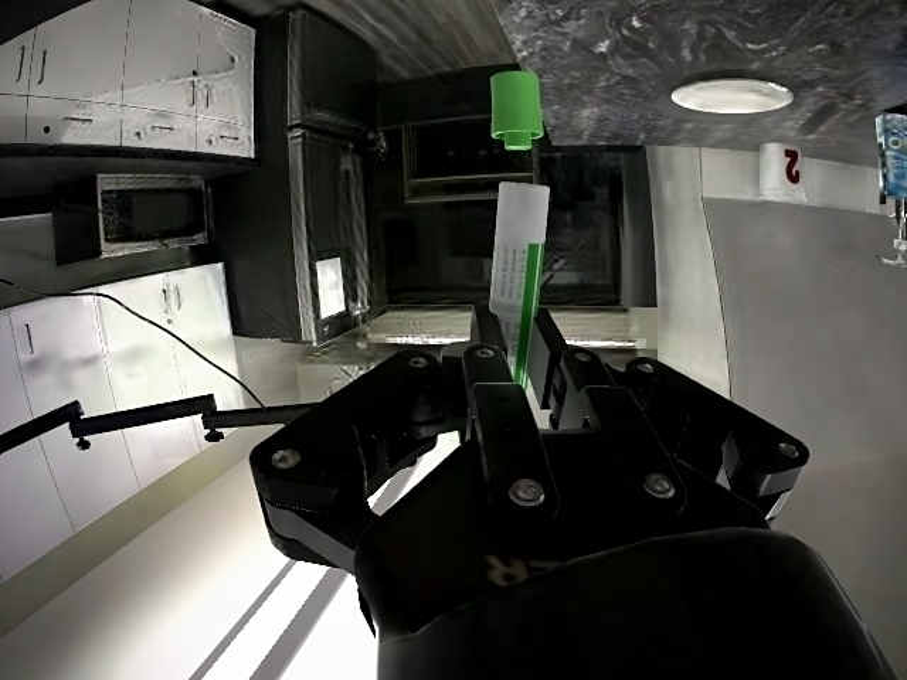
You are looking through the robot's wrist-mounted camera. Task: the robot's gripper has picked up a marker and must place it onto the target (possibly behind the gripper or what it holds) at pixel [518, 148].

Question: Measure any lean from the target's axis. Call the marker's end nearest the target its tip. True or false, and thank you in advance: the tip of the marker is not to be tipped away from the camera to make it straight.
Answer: False

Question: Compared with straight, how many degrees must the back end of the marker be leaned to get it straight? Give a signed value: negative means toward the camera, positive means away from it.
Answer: -6°

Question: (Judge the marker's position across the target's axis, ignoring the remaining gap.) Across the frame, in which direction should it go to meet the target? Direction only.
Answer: left

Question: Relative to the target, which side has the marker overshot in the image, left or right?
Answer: Right

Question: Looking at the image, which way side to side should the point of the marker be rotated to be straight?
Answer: Left

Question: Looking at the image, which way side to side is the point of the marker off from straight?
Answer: Right

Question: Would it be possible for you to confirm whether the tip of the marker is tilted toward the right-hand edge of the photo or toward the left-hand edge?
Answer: It is tilted toward the right-hand edge.
